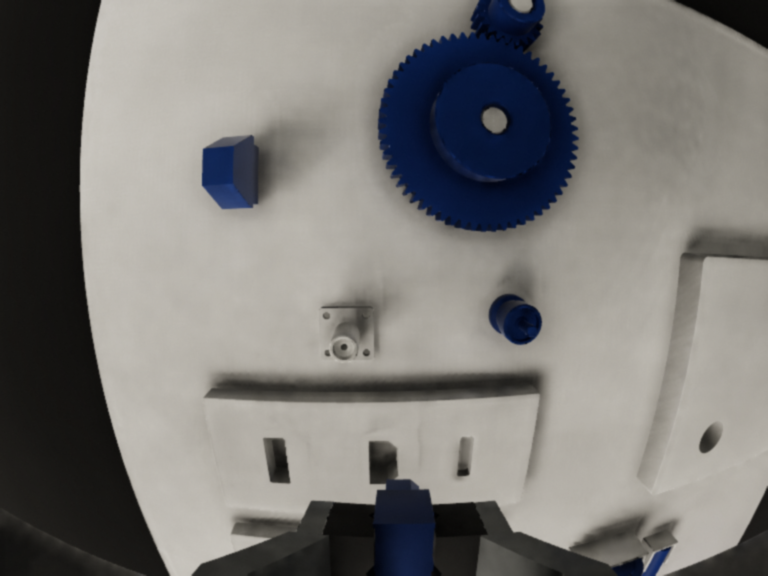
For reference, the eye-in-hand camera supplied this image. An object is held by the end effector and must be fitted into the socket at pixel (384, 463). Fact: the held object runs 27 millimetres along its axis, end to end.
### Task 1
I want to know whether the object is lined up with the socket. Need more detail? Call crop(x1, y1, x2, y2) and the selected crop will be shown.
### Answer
crop(260, 316, 520, 576)
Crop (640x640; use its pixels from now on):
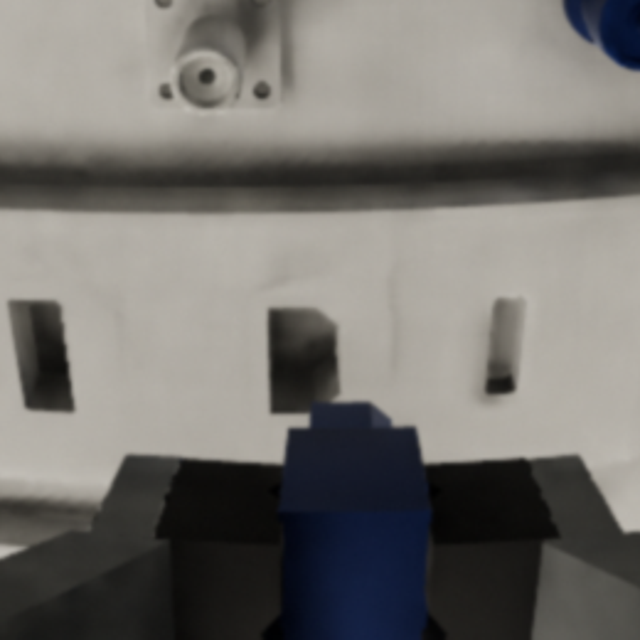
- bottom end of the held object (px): (350, 471)
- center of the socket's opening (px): (305, 362)
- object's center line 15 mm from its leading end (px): (352, 544)
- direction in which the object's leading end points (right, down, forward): [0.03, 0.07, 1.00]
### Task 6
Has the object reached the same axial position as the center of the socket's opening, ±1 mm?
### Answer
no
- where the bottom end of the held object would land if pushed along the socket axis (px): (332, 301)
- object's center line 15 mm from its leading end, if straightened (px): (362, 573)
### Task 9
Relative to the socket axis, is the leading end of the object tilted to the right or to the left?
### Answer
right
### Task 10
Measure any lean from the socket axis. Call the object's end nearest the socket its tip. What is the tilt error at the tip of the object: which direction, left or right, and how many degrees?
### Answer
Right, 3°
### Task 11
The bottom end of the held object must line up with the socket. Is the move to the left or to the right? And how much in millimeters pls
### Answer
4 mm left
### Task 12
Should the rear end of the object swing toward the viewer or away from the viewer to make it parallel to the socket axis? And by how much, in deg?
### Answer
14° away
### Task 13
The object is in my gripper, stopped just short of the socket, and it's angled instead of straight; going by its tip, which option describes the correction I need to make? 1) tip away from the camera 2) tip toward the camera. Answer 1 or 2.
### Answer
2
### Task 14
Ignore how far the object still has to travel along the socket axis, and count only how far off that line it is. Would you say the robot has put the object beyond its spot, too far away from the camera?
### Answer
No
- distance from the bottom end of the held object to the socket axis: 11 mm
